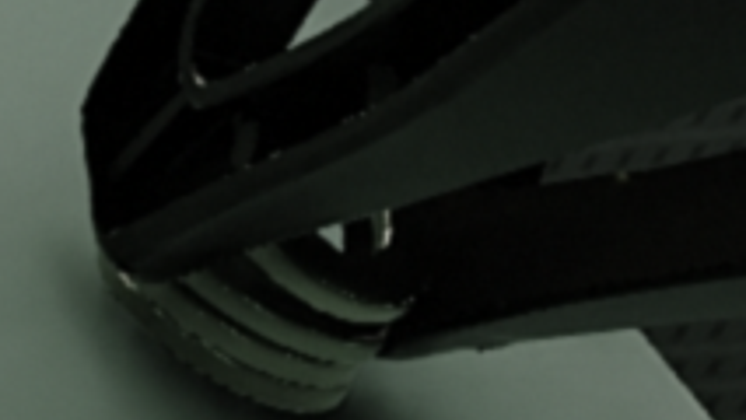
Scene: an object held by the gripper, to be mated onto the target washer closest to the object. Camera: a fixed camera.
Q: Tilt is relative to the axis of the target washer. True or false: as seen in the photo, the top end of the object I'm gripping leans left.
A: False
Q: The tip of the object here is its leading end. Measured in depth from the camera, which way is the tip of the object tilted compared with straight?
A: Away from the camera
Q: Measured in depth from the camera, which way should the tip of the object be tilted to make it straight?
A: Toward the camera
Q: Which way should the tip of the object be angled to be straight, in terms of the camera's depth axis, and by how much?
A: Toward the camera, 16°
